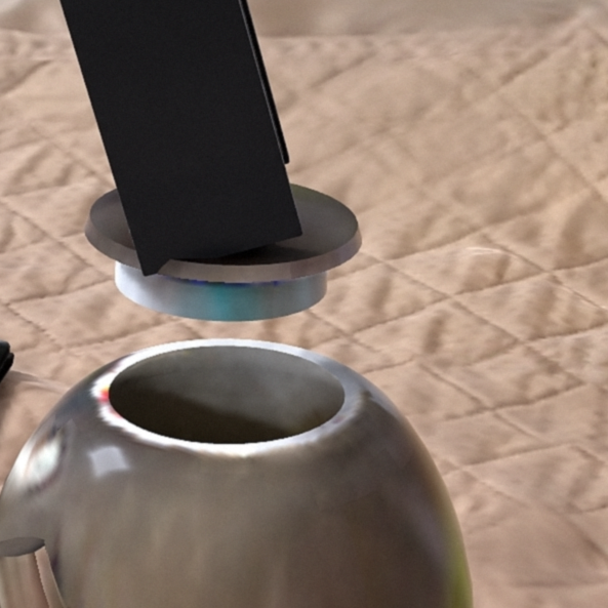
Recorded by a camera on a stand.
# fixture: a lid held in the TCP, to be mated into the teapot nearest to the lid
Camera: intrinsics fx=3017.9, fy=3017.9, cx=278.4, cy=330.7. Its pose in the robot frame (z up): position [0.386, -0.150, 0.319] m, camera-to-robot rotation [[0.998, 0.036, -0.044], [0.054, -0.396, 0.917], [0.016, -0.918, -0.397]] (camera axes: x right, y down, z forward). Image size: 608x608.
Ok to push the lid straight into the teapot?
Not yet. Shift the lid 4 mm towards the camera. Then slide it straight in.
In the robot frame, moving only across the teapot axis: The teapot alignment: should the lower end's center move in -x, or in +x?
+x
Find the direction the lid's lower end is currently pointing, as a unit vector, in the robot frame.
[-0.03, -0.03, -1.00]
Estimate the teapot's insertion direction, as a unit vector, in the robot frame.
[0.00, 0.00, -1.00]
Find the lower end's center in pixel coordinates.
[221, 282]
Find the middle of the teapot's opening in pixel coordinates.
[226, 393]
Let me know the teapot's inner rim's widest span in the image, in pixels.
238
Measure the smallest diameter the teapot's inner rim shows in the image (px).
99
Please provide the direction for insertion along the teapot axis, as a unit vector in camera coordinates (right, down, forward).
[-0.02, 0.92, 0.40]
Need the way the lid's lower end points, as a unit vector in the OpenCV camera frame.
[-0.05, 0.93, 0.37]
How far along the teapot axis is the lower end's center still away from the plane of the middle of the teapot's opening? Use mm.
18 mm
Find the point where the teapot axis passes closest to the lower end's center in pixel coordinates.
[227, 291]
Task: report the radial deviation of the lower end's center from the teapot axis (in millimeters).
4
